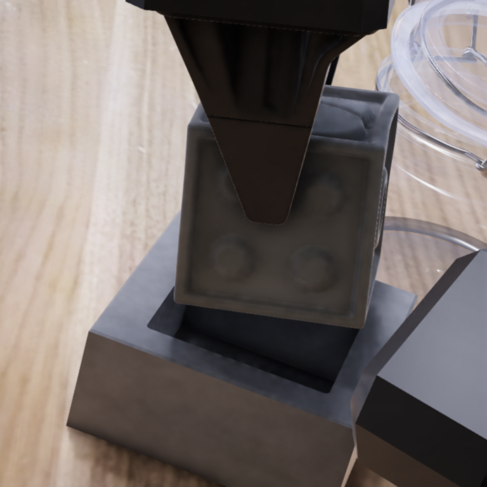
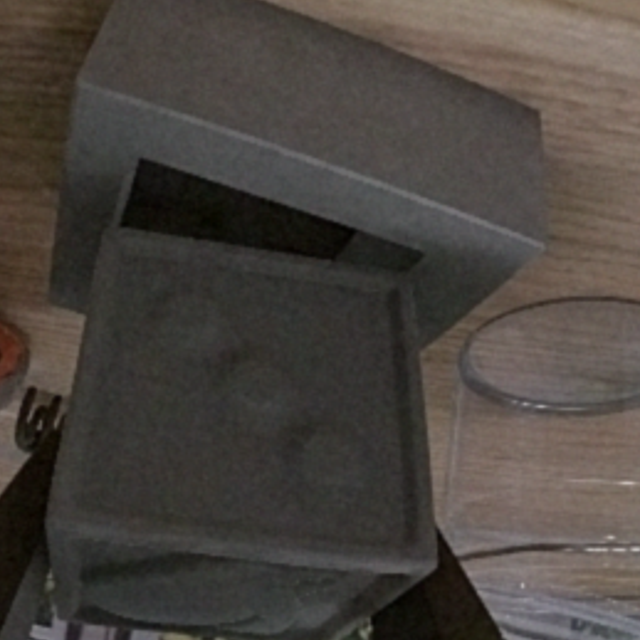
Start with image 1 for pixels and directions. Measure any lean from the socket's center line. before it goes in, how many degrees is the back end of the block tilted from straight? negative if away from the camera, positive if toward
-7°
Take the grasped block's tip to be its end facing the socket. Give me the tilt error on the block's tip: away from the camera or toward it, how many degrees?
Toward the camera, 7°
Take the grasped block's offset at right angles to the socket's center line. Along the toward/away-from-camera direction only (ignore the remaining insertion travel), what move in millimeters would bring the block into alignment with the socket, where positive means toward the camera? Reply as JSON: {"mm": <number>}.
{"mm": 1}
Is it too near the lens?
No
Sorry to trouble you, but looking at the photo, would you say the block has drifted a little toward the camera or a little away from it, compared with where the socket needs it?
away
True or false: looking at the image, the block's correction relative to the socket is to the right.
False
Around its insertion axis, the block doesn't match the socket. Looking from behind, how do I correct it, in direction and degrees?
Clockwise by 6°
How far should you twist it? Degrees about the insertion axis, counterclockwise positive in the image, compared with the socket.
-6
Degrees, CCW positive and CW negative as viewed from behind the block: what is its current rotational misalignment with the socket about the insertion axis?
6°
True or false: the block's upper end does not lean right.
true
